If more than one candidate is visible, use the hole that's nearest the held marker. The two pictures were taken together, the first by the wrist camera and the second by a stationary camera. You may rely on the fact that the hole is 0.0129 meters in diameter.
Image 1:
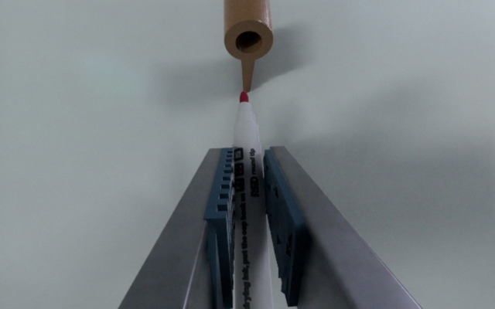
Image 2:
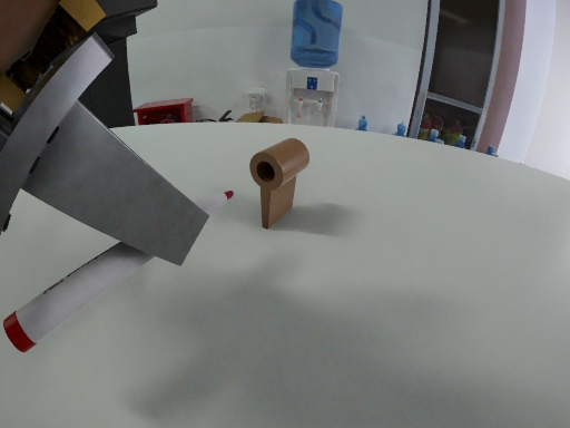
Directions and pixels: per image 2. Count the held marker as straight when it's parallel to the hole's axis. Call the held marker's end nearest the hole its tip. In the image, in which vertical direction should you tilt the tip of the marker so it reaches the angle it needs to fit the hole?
Up
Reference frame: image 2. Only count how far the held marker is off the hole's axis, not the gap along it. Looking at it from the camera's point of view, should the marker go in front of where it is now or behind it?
front
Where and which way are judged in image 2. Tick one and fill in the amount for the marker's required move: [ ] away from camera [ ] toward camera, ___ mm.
Toward camera, 4.6 mm
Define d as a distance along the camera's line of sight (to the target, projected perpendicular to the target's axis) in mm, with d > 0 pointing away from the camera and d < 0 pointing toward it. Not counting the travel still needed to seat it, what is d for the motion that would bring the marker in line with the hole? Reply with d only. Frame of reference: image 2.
-4.6
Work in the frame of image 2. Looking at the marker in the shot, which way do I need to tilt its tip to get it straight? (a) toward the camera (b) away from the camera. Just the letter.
a
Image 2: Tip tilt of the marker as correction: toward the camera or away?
As correction, the tip should be tilted 2° toward the camera.
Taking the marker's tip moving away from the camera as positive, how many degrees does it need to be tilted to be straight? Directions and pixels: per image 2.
-2°
